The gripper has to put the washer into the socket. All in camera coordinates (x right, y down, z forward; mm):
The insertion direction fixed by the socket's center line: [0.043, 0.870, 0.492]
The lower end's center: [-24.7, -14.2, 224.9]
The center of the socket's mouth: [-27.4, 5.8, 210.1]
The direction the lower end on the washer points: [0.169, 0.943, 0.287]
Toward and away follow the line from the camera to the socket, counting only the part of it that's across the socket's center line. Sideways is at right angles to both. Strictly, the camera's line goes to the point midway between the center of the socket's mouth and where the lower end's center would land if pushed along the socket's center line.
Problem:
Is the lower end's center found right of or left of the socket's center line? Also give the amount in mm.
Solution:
6.6 mm right
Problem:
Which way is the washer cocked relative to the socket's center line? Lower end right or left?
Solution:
right
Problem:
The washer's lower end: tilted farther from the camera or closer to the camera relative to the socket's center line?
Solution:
closer
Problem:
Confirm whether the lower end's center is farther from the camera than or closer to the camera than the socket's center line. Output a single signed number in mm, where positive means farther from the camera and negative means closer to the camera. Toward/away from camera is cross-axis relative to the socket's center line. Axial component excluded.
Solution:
22.0
